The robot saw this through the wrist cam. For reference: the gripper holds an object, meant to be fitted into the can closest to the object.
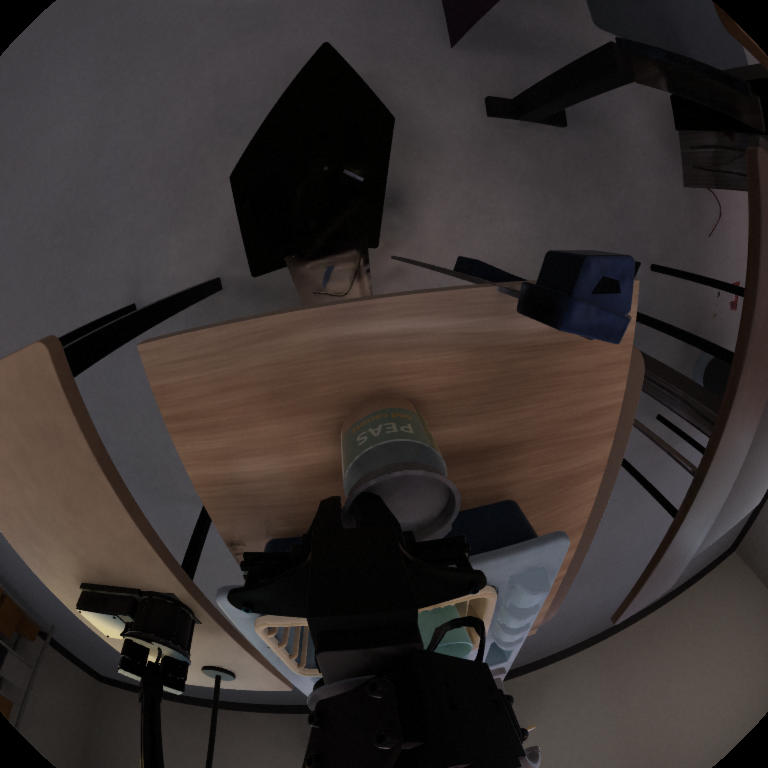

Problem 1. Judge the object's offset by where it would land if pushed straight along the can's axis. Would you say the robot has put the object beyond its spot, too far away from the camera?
Yes
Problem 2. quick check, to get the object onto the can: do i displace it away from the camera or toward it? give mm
toward the camera, 2 mm
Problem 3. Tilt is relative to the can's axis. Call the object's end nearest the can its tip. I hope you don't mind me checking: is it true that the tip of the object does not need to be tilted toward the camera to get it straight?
Yes
